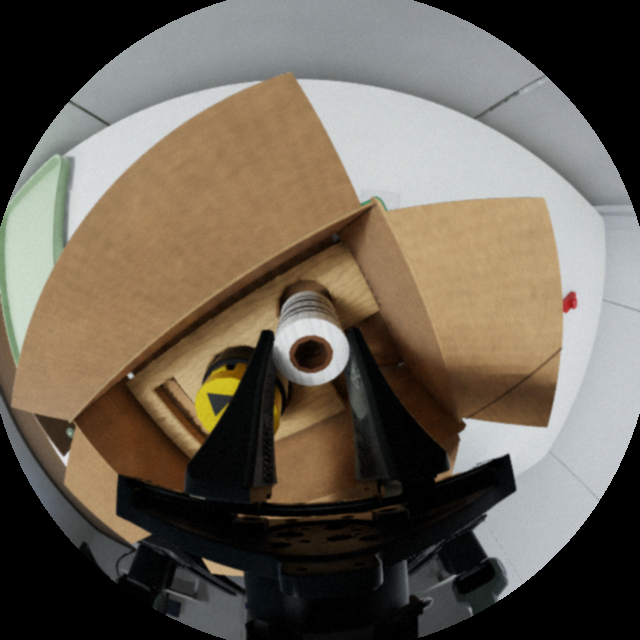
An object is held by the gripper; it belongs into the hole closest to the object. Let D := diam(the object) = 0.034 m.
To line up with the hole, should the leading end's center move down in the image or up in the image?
up

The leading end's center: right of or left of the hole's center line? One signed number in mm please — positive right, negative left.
0.8

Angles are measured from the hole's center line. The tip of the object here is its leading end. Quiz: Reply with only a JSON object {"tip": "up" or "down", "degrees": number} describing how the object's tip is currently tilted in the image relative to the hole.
{"tip": "up", "degrees": 7}

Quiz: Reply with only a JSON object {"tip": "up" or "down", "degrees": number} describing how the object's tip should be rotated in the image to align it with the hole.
{"tip": "down", "degrees": 7}

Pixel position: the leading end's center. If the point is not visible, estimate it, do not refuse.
[307, 317]

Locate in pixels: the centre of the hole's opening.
[306, 308]

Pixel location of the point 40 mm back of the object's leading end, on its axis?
[310, 348]

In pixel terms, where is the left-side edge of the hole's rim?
[276, 308]

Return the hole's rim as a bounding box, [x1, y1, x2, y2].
[276, 278, 335, 336]

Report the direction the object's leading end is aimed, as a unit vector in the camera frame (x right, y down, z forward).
[-0.08, -0.36, 0.93]

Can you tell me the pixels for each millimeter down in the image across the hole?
1.5

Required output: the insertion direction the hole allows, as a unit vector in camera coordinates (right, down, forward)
[-0.08, -0.25, 0.97]

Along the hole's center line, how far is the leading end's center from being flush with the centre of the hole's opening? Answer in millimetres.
Hard to tell from nearly end-on: about 1 to 17 mm. A look from the side would help.

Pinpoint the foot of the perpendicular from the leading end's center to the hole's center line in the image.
[306, 310]

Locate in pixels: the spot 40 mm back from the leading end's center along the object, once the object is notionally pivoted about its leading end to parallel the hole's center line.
[310, 338]

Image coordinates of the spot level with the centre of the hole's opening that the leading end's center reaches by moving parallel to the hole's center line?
[307, 314]
